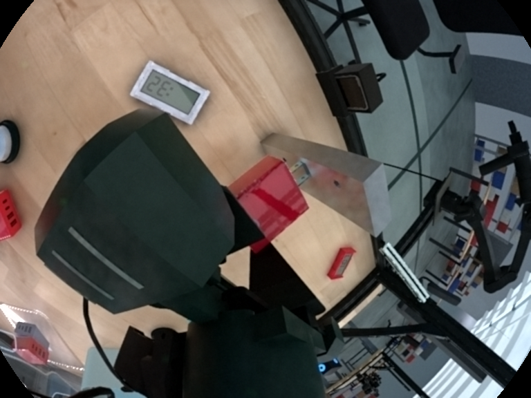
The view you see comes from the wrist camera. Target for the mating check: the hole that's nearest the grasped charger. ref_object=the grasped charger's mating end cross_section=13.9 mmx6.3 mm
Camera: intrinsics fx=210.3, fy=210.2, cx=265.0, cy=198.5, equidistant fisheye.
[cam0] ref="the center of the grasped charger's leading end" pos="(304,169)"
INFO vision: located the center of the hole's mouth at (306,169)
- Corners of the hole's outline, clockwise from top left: (300,161), (305,163), (312,178), (307,175)

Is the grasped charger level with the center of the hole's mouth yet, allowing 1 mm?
Yes
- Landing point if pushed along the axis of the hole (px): (304,169)
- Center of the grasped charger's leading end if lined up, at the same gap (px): (306,170)

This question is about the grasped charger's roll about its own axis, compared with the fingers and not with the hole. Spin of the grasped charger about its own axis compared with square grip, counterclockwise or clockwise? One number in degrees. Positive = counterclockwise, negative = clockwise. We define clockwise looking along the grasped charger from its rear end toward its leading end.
0

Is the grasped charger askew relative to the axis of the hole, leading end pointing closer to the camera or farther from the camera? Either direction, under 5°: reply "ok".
ok

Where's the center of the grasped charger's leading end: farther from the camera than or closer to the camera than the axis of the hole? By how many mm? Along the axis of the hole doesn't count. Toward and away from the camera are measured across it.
Can't tell exactly from this view: somewhere between 3.0 mm closer and 7.0 mm farther. I'd look again from closer, or from another side.

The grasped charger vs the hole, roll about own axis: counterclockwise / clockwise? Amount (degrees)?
0°

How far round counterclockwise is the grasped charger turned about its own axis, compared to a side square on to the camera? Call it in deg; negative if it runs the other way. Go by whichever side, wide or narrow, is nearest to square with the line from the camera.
-33
